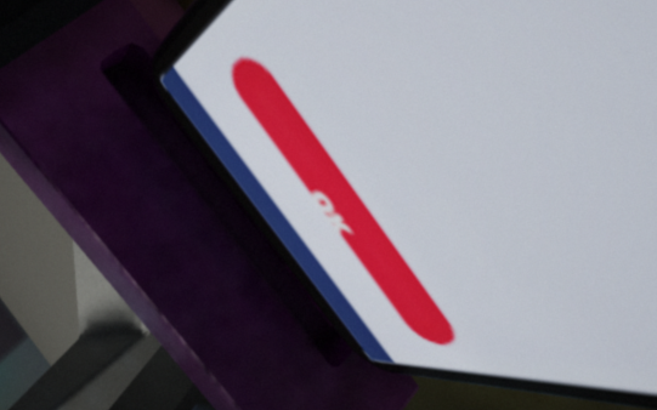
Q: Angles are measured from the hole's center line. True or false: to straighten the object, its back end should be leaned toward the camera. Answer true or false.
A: true

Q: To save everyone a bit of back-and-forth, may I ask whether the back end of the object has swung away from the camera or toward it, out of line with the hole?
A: Away

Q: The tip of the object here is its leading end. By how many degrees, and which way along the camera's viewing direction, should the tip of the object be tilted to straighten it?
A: 5° away from the camera

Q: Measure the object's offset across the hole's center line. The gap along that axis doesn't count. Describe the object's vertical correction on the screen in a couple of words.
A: Move it up

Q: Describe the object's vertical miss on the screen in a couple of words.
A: Too far down

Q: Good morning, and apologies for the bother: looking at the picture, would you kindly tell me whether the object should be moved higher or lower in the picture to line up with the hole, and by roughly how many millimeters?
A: Higher, by 2.3 mm

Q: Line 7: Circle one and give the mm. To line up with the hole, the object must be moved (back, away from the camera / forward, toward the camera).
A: Forward, toward the camera, 5.5 mm

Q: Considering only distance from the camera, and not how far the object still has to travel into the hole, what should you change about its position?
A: Move it closer to the camera

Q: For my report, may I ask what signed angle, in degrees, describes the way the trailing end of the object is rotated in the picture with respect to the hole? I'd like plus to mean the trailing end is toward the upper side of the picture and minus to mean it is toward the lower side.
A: +4°

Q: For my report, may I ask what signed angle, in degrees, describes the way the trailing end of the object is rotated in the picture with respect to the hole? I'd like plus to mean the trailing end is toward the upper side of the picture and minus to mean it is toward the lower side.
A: +4°
